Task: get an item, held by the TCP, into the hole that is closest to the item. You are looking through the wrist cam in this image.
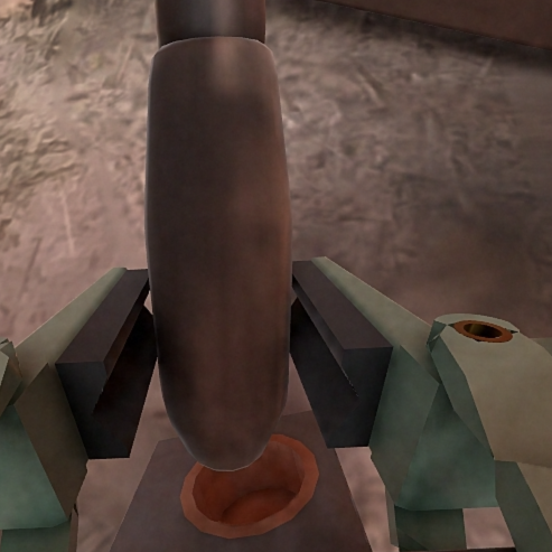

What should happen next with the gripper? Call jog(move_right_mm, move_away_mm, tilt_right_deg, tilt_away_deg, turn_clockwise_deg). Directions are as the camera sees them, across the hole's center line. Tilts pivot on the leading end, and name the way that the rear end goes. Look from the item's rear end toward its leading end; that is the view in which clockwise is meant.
jog(3.0, -0.9, -12, 16, 0)
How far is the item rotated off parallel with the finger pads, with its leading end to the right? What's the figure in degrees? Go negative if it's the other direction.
-1
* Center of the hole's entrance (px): (246, 476)
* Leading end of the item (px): (226, 440)
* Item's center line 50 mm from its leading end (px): (221, 313)
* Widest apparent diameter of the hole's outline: 116 px
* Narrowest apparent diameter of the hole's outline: 80 px
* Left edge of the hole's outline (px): (192, 495)
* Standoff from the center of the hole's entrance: 16.4 mm
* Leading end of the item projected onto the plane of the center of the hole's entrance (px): (238, 477)
